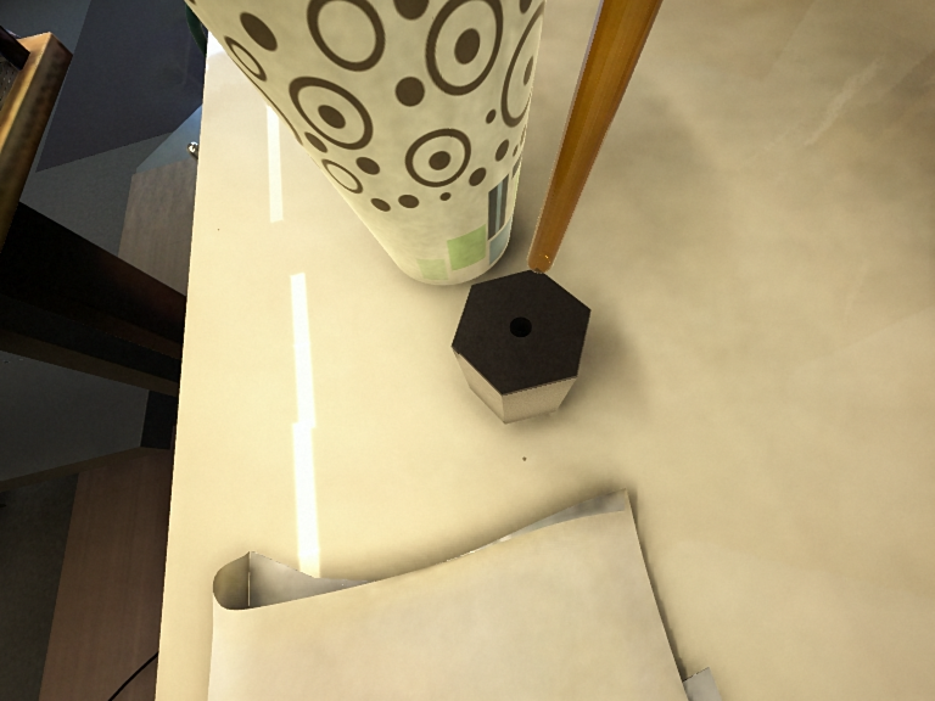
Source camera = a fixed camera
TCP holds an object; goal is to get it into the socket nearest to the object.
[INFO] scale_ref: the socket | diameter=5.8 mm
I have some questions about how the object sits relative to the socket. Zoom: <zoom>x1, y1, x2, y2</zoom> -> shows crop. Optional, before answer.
<zoom>420, 140, 660, 380</zoom>
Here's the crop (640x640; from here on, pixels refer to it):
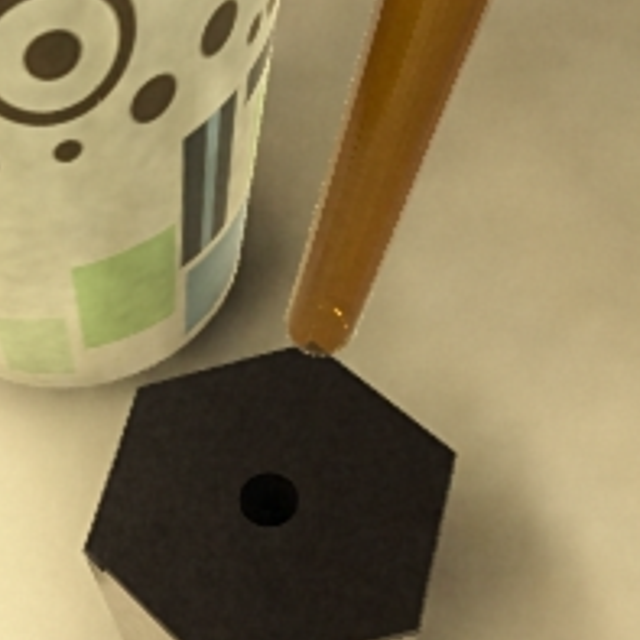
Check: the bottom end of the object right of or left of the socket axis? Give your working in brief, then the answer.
Lower end at (317, 330), socket at (268, 499)
Gap along the axis ≈ 29.1 mm
Pushed straight in, it lands at (295, 506)
Its miss has a component of 27.6 px right
Scale that way ≈ 10.43 px/mm
Offset = 27.6 / 10.43 = 2.6 mm
Final answer: Right
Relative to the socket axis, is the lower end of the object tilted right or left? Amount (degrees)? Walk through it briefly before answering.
Lower end at (317, 330)
20 mm back along its center line: (403, 85)
If it were straight, that would be at (349, 83)
The difference has a component of 54.3 px right
At about 21.79 px/mm, that's 54.3 / 21.79 = 2.5 mm
Its top leans asin(2.5 / 20) = 7° that way, so its lower end points left
Final answer: Left, 7°
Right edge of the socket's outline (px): (299, 501)
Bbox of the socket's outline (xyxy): [238, 472, 299, 527]
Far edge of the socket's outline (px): (271, 472)
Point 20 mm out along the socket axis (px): (274, 392)
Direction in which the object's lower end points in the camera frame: [0.00, 0.34, 0.94]
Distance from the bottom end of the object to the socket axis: 2.7 mm
